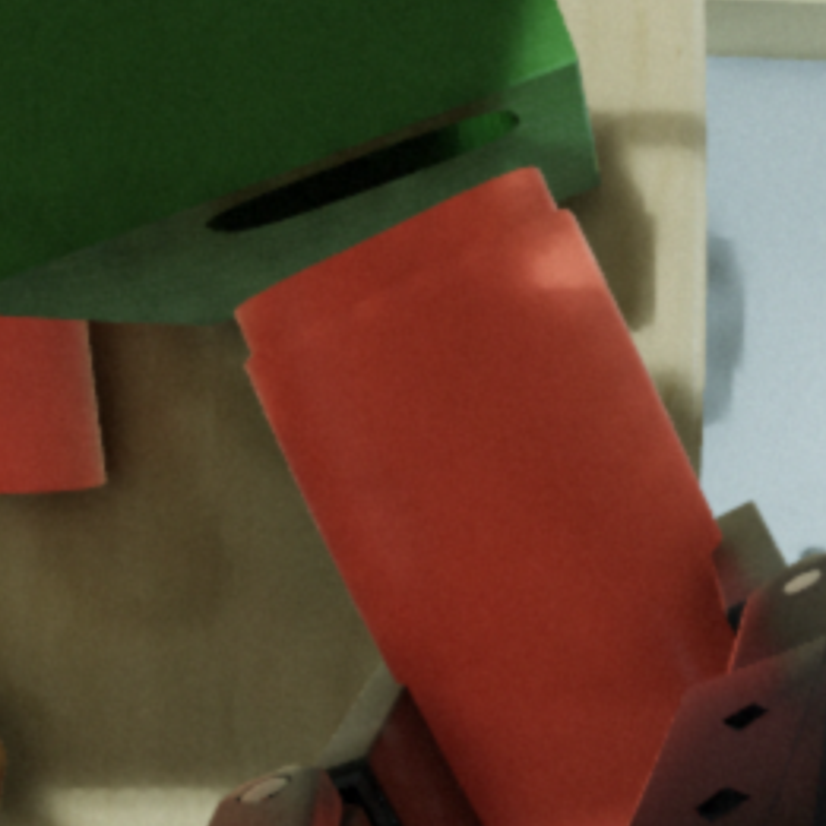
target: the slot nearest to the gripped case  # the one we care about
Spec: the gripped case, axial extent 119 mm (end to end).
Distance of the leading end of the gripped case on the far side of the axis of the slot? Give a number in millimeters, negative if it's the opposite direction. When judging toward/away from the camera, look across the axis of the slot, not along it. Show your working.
Leading end at x=387, y=244, slot at x=362, y=175
Gap along the axis ≈ 11.3 mm
Pushed straight in, it lands at x=358, y=156
Its miss has a component of 19.0 px to the near side
Scale that way ≈ 1.77 px/mm
Offset = 19.0 / 1.77 = 10.7 mm
=> -10.7
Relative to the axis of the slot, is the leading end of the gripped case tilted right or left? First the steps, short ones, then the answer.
Leading end at x=387, y=244
50 mm back along its center line: x=566, y=623
If it were straight, that would be at x=525, y=638
The difference has a component of 43.5 px right
At about 8.55 px/mm, that's 43.5 / 8.55 = 5.1 mm
Its rear end leans asin(5.1 / 50) = 6° that way, so its leading end points left
=> left
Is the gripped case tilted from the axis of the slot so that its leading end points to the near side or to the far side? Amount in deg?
2 degrees to the far side
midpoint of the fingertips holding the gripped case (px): x=599, y=654
